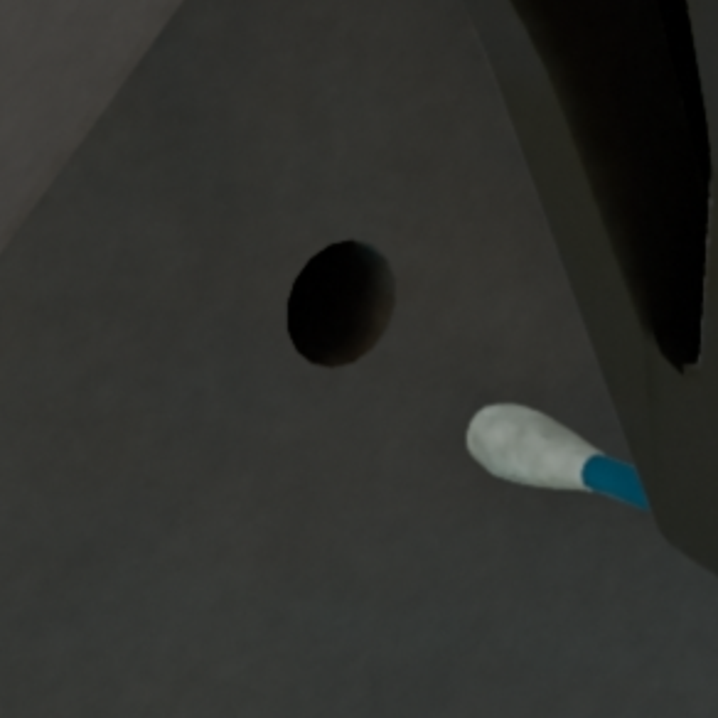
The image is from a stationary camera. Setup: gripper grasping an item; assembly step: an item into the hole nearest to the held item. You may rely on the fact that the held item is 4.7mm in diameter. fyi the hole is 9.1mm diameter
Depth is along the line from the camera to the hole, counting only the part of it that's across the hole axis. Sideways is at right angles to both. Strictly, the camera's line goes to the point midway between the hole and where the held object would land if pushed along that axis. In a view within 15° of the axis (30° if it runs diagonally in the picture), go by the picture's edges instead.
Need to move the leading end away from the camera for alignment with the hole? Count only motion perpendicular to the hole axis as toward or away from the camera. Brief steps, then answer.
Leading end at (483, 431), hole at (341, 304)
Gap along the axis ≈ 26.8 mm
Pushed straight in, it lands at (251, 320)
Its miss has a component of 74.5 px toward the camera
Scale that way ≈ 11.4 px/mm
Offset = 74.5 / 11.4 = 6.5 mm
Final answer: Yes

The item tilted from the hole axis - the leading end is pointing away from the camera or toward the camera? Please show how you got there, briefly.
If it were straight, the item would be seen about 41° from end-on
It's seen about 31° from end-on
Its tail end leans 41 - 31 = 10° toward the camera, so its leading end points away from the camera
Final answer: Away

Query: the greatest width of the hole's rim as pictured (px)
135 px

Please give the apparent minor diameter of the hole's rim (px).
103 px

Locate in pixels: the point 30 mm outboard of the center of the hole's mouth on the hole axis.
(605, 427)

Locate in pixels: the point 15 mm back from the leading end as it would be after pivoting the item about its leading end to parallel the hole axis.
(625, 499)

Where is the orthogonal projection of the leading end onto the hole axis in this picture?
(575, 413)
